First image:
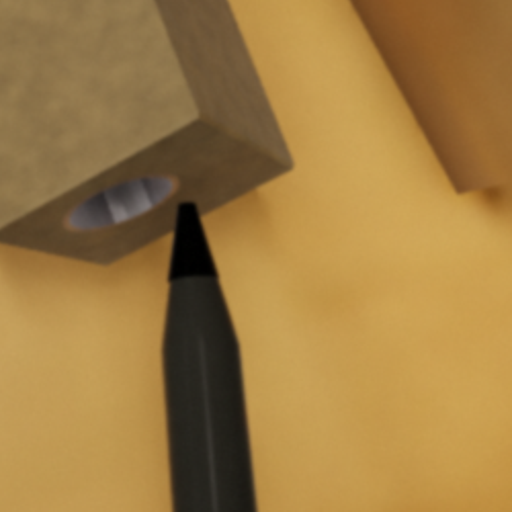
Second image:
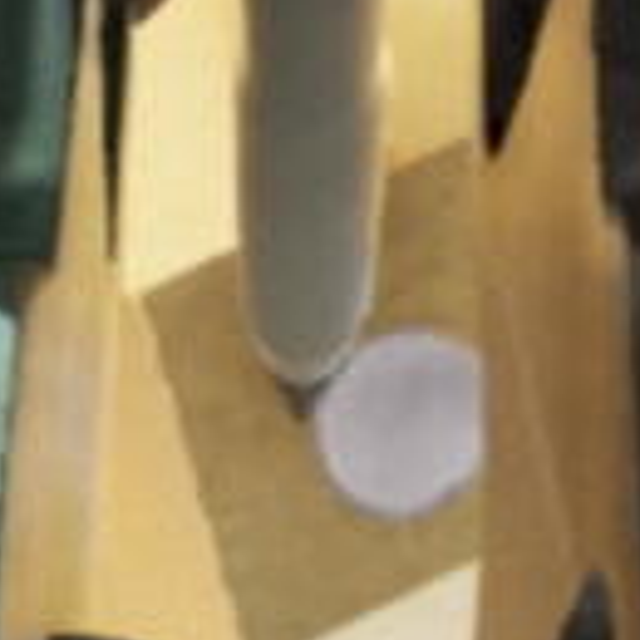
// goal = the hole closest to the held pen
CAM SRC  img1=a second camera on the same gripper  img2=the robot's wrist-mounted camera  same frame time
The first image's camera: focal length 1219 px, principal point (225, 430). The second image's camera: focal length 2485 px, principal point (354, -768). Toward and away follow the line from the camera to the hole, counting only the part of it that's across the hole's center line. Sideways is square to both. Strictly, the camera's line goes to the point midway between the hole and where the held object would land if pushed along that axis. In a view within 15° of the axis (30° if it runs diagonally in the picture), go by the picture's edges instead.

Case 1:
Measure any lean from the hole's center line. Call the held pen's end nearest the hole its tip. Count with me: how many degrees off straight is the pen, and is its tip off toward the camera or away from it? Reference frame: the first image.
4 degrees, toward the camera.

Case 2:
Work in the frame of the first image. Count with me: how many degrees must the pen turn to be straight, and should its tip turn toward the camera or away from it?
4 degrees, away from the camera.

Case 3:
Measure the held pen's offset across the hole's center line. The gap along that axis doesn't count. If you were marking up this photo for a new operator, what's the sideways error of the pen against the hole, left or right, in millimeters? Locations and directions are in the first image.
Right, 7.7 mm

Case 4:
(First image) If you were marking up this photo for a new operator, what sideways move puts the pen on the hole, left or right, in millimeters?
Left, 7.7 mm

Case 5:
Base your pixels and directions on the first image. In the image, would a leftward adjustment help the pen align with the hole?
Yes

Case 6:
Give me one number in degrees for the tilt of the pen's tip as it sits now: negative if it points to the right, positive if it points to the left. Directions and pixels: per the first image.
-16°

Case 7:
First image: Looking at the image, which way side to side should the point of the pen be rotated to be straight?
Left

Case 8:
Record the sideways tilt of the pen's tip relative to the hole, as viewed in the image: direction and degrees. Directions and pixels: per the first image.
Right, 16°
